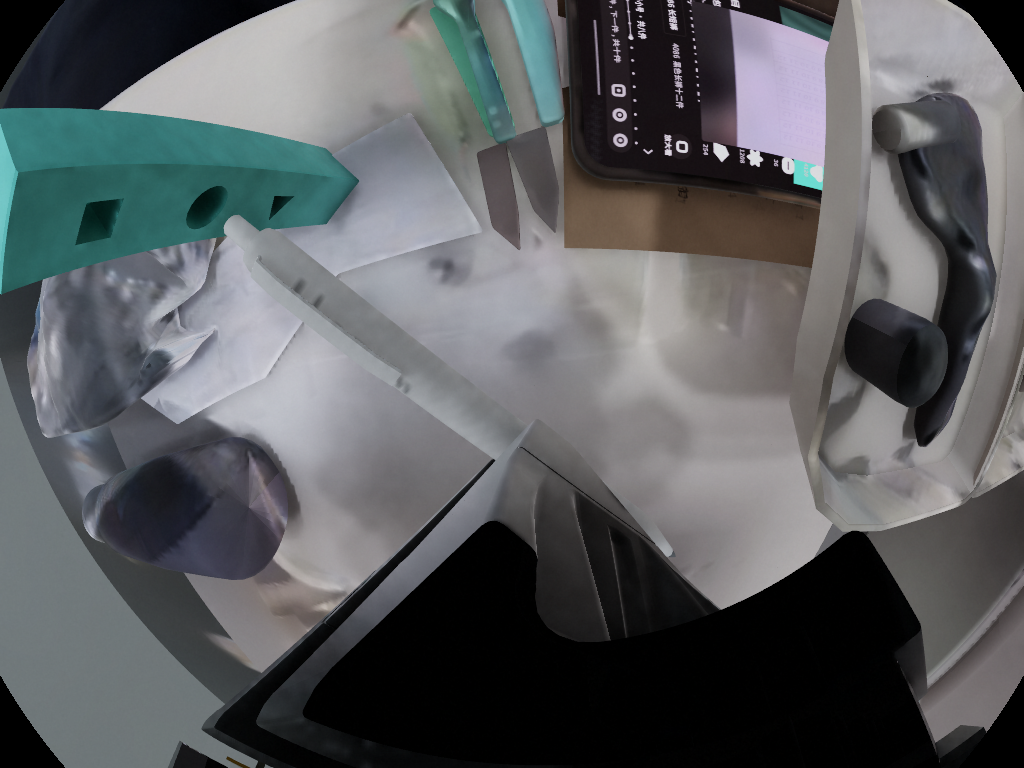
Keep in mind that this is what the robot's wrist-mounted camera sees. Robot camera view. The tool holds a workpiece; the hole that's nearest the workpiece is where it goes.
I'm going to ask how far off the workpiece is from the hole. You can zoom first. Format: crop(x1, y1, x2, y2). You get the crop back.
crop(130, 160, 350, 380)
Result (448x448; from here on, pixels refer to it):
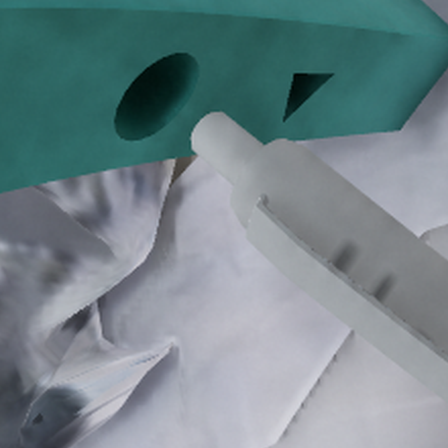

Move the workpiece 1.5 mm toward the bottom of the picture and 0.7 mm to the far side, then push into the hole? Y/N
No. Tilt the workpiece's rear end 6° toward the bottom of the picture, pivoting on its leading end. Then make that move, and guide it straight in.

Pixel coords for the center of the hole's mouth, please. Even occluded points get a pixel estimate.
(157, 97)

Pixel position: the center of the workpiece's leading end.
(204, 128)

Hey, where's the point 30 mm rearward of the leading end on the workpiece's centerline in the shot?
(407, 293)

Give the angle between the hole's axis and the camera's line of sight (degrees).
56°

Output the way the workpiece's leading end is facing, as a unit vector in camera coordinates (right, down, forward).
[-0.76, -0.59, -0.28]

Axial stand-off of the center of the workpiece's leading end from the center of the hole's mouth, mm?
8.1 mm

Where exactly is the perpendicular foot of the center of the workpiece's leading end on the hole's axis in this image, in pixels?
(196, 141)

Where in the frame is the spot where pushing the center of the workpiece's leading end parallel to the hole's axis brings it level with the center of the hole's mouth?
(164, 84)
